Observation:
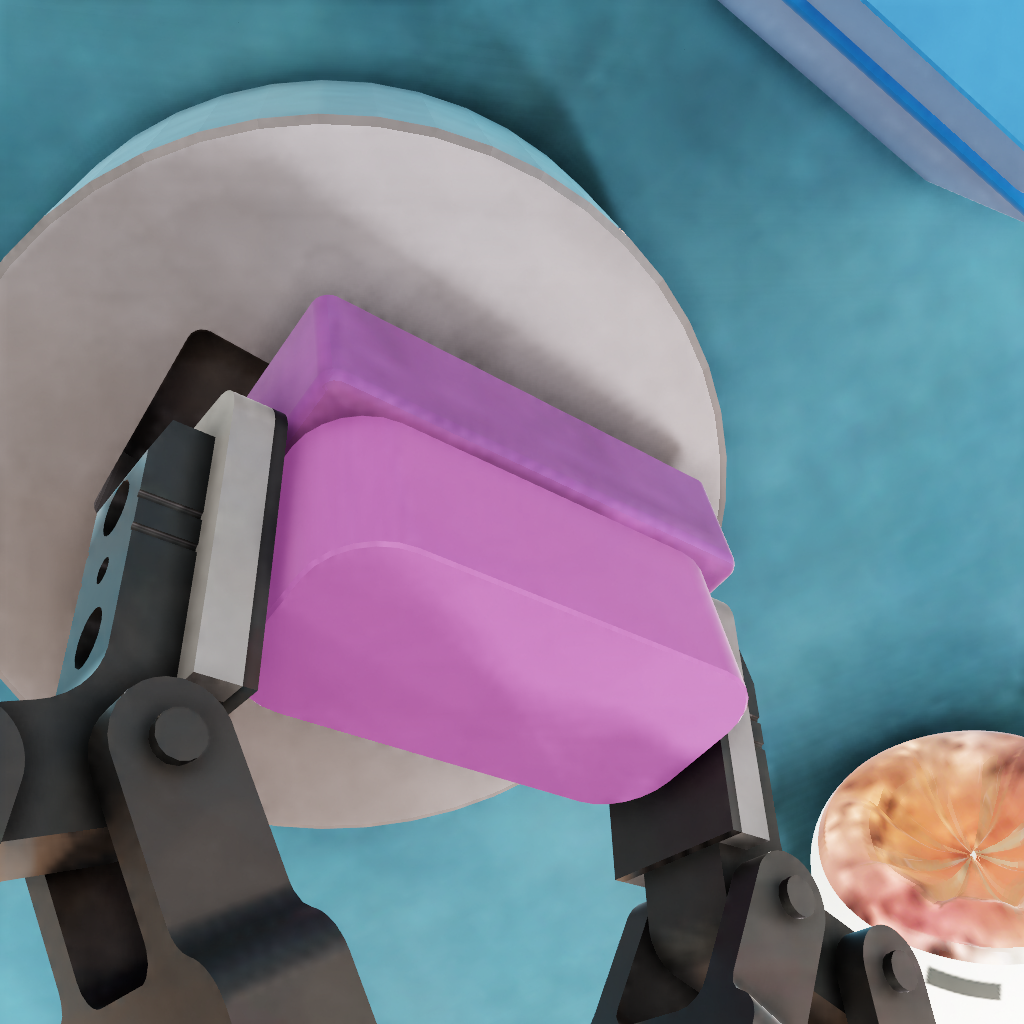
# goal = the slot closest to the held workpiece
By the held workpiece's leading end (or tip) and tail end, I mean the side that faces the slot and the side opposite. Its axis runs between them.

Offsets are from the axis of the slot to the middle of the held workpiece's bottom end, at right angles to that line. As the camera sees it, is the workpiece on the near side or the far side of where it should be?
the near side
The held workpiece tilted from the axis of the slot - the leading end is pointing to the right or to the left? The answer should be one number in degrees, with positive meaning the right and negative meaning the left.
-0.9
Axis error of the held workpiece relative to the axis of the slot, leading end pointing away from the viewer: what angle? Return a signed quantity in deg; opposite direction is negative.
-16.6
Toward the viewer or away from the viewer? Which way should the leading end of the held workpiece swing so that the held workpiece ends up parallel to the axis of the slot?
away
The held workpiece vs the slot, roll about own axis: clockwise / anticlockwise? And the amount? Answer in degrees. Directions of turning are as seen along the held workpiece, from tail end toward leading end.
clockwise, 0.4 degrees
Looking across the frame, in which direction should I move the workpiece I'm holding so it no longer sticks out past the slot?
To the left.
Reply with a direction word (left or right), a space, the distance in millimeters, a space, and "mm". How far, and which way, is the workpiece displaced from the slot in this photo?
right 18.0 mm
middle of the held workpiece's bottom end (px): (466, 476)
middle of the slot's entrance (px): (345, 525)
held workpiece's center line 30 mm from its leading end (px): (498, 638)
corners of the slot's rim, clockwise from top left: (195, 323), (585, 538), (470, 692), (88, 511)
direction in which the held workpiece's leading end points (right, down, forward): [-0.16, -0.68, 0.72]
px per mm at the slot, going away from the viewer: 6.0
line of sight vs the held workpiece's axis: 41.8 degrees
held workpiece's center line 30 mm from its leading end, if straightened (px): (491, 583)
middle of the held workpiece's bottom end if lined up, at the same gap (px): (346, 556)
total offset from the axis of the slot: 0.0208 m
